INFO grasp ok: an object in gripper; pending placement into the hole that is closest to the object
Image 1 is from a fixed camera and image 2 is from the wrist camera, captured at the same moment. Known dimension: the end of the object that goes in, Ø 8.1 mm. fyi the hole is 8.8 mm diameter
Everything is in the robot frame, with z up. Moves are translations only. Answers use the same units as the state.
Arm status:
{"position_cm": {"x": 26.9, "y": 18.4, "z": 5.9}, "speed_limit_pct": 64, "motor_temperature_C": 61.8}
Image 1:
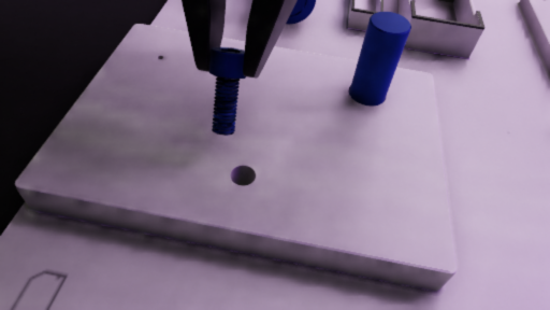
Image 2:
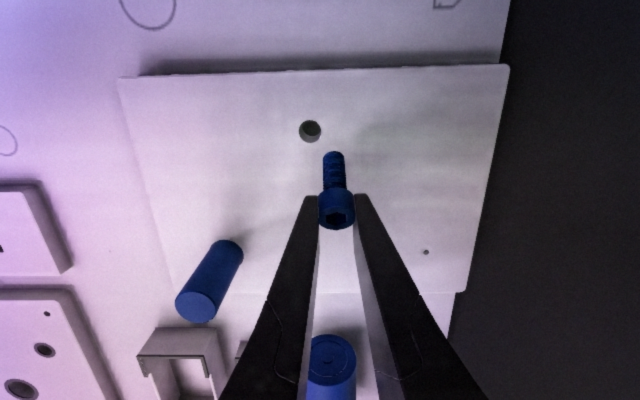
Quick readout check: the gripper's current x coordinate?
26.9 cm
